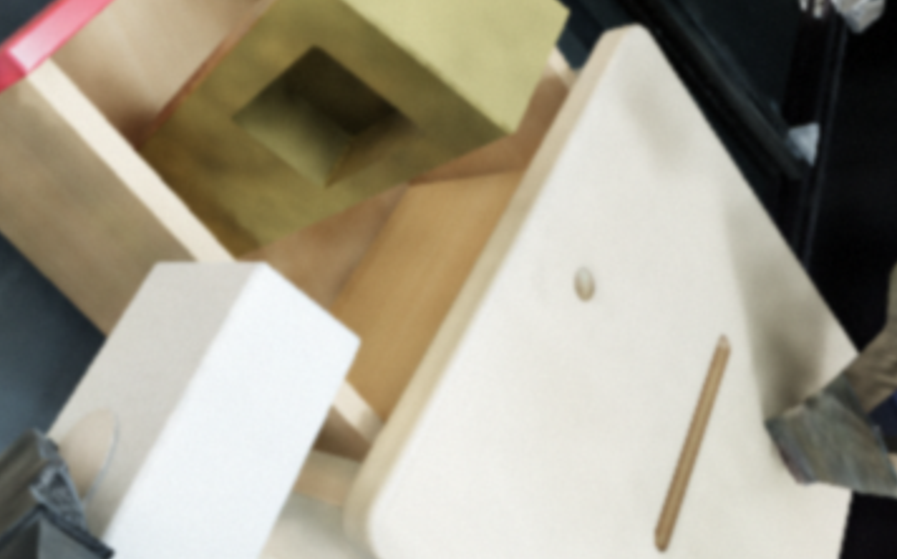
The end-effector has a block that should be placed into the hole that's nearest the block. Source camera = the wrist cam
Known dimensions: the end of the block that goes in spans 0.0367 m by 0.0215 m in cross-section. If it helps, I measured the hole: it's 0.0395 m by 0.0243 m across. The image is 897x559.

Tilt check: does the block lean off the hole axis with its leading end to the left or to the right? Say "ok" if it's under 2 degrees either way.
ok
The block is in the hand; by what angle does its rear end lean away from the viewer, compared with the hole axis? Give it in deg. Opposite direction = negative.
3
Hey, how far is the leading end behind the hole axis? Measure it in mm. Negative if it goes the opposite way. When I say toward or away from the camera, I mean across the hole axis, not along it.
0.1
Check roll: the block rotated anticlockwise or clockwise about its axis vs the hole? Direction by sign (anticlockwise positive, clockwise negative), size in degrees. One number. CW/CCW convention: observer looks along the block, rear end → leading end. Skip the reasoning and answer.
-12
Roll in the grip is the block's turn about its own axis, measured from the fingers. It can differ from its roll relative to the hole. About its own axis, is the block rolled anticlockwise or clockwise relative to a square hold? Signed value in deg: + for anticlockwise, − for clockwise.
9
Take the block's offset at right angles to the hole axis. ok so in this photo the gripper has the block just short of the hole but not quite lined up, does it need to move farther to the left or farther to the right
farther to the left
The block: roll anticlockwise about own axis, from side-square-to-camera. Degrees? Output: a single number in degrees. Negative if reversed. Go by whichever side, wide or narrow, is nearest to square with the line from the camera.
-27
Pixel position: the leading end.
(251, 296)
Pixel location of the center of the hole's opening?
(319, 125)
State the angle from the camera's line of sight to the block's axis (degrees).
75 degrees
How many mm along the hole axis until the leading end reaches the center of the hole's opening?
34.1 mm
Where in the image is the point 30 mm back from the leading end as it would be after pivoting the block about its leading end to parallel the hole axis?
(149, 470)
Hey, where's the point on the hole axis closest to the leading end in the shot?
(224, 279)
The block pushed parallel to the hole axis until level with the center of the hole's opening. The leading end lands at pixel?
(343, 140)
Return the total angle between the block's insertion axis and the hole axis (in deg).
3 degrees
